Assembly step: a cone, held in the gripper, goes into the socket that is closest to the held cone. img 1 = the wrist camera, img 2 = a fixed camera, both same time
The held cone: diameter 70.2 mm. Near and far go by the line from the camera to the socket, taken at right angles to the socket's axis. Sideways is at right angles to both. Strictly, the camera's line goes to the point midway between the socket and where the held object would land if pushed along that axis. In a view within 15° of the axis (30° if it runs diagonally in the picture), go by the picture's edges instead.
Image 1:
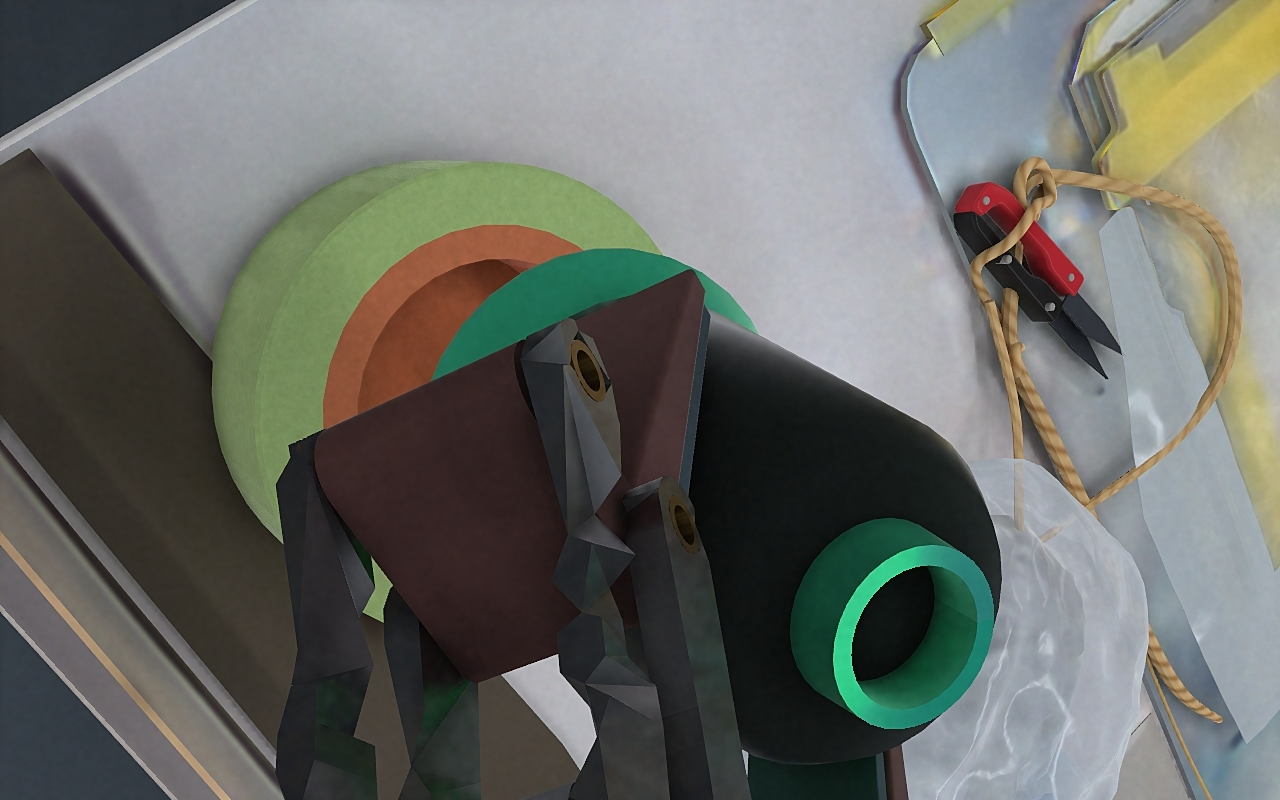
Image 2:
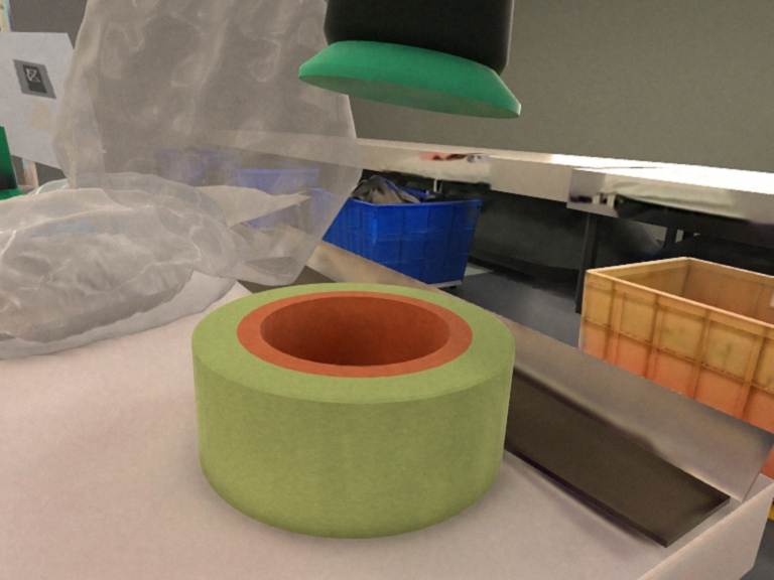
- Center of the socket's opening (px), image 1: (498, 406)
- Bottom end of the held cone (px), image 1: (604, 441)
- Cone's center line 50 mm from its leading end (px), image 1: (729, 522)
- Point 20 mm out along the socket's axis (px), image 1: (534, 421)
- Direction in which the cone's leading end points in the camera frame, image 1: [-0.39, -0.21, 0.90]
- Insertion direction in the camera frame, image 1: [-0.50, -0.17, 0.85]
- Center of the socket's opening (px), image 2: (356, 325)
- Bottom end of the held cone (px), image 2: (409, 98)
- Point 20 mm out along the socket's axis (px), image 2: (358, 273)
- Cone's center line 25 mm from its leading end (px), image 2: (423, 13)
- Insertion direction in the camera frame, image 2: [-0.04, 0.96, 0.29]
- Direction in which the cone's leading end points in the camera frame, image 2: [-0.16, 0.95, 0.25]
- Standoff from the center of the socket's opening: 80.0 mm
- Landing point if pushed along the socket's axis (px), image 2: (396, 335)
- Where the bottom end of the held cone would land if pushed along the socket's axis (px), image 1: (440, 375)
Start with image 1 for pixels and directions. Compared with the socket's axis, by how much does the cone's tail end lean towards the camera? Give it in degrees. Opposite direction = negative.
+6
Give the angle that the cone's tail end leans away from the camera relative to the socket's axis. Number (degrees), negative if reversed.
-6
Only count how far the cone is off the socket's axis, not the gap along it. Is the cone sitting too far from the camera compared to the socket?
No
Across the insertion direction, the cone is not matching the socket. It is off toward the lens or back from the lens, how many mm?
Toward the lens, 17.0 mm.
